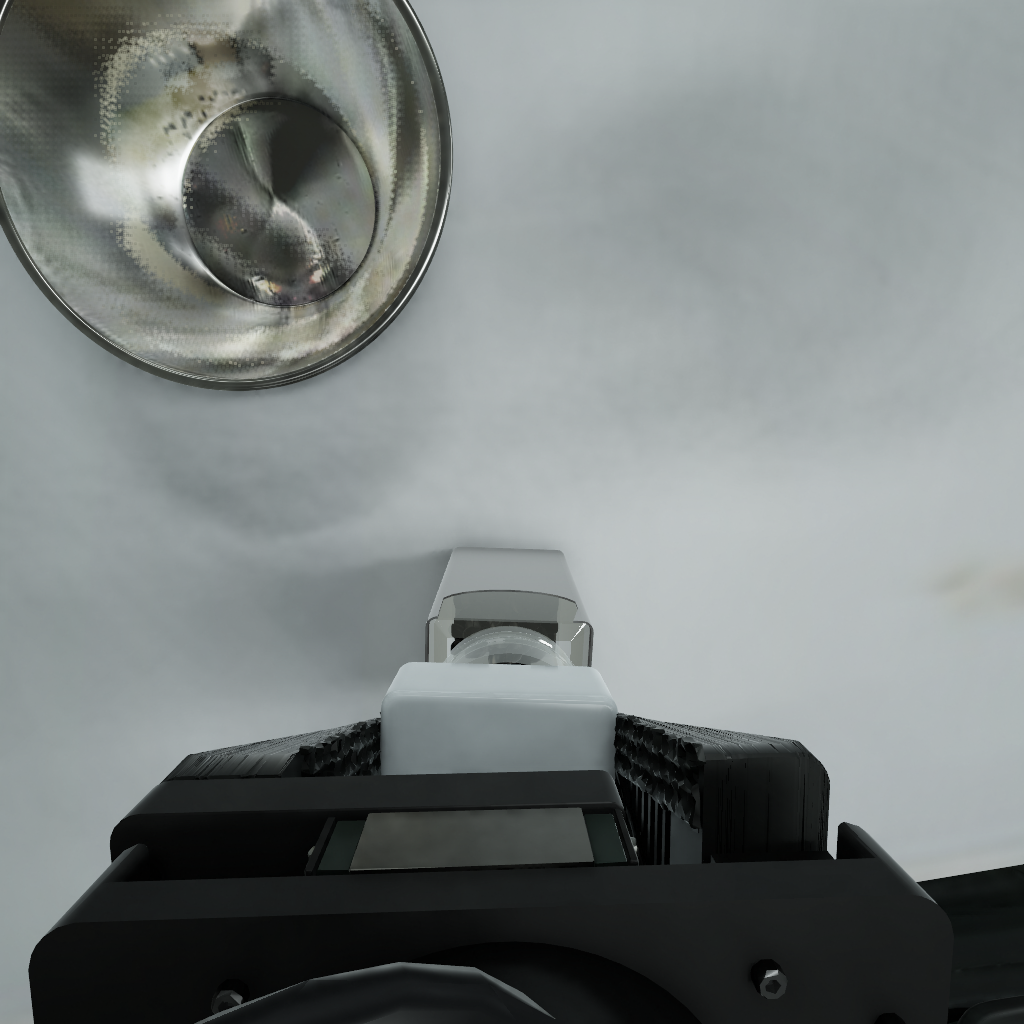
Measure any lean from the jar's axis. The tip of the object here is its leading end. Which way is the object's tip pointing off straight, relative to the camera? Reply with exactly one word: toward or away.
away
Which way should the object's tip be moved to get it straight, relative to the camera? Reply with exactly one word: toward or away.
toward
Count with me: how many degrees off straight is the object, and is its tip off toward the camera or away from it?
8 degrees, away from the camera.
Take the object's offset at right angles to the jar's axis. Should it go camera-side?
Yes.
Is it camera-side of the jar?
No.
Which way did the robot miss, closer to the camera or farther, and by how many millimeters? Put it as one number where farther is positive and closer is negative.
+0.7 mm
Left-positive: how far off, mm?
2.9 mm
